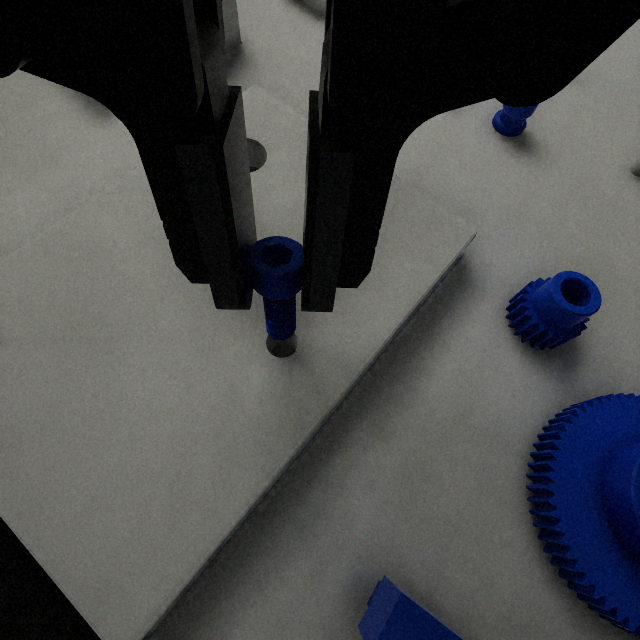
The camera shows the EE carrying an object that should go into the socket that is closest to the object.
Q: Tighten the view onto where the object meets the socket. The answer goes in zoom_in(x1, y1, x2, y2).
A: zoom_in(230, 260, 370, 400)
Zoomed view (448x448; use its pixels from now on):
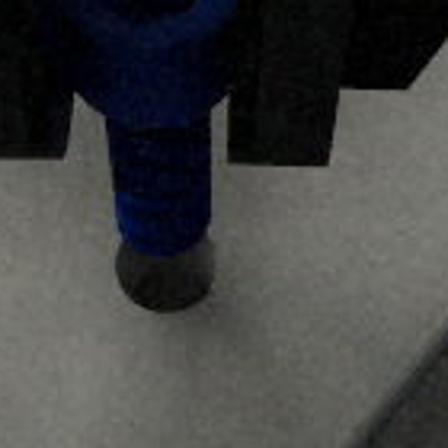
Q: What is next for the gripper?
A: Tilt the object's rear end 13 degrees nearer to the camera, pivoting on its bottom. Shift the object 2.0 mm nearer to the camera. Then guide it straight in.
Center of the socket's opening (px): [167, 264]
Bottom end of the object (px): [164, 219]
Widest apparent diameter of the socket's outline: 101 px
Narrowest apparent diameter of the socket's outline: 94 px
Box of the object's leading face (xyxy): [116, 181, 211, 258]
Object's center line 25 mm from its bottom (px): [151, 14]
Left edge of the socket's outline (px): [116, 268]
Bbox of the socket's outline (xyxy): [117, 217, 217, 311]
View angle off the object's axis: 35 degrees
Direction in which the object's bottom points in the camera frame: [-0.05, 0.59, 0.81]
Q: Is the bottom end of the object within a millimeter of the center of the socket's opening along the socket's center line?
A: No
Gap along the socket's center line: 5.8 mm
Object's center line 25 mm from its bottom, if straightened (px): [152, 79]
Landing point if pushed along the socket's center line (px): [166, 243]
